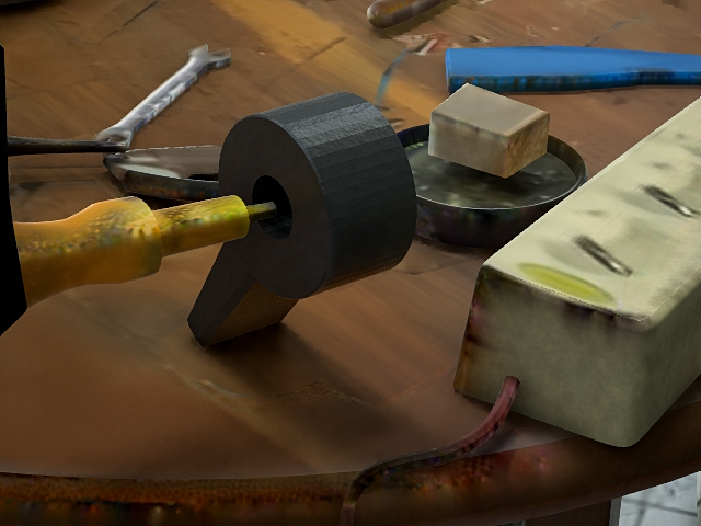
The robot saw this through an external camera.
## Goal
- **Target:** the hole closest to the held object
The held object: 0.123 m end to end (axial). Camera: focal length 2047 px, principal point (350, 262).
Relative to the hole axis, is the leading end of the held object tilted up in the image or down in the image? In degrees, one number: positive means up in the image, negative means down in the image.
-4
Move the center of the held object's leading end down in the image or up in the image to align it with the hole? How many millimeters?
Up, 0.2 mm
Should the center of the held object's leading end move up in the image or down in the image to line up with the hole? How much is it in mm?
Up, 0.2 mm
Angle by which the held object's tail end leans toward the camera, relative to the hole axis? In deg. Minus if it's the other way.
1
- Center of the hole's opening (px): (272, 208)
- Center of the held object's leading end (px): (272, 209)
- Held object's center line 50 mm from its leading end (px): (105, 244)
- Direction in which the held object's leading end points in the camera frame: [0.79, -0.19, 0.58]
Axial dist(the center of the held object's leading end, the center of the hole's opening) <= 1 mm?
Yes
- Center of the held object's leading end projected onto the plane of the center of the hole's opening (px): (273, 209)
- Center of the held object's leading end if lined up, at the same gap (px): (271, 208)
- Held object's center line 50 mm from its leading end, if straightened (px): (107, 259)
